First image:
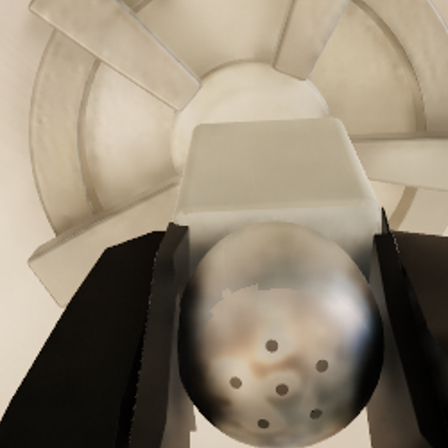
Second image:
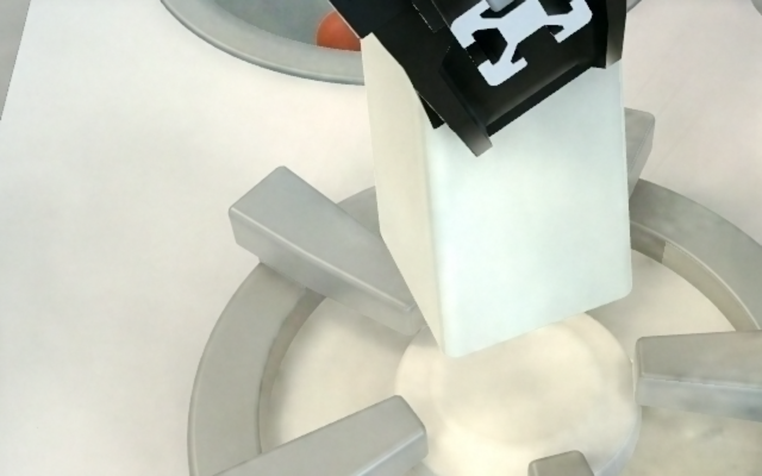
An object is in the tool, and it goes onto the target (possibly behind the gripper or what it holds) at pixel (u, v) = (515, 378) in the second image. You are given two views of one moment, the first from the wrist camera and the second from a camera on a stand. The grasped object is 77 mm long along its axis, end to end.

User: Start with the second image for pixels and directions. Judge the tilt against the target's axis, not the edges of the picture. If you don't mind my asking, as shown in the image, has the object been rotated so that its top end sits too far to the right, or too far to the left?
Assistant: Its top end sits 2.8° too far to the left.
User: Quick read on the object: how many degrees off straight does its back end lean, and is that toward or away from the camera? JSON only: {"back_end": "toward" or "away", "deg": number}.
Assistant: {"back_end": "away", "deg": 2.9}
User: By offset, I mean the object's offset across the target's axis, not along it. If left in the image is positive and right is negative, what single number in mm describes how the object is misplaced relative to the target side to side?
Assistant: +3 mm
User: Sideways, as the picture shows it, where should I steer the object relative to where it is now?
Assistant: Further right
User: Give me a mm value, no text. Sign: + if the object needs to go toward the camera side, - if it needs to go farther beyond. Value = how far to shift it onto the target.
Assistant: -2
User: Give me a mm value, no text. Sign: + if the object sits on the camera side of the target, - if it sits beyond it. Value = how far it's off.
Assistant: 2
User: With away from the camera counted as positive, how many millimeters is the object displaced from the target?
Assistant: -2 mm
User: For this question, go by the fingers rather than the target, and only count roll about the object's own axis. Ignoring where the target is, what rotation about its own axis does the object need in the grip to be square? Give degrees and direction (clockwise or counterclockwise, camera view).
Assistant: 1.9° clockwise
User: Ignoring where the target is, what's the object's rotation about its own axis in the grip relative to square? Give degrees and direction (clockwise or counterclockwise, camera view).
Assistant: 1.9° counterclockwise
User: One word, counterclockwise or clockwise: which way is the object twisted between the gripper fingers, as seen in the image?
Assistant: counterclockwise
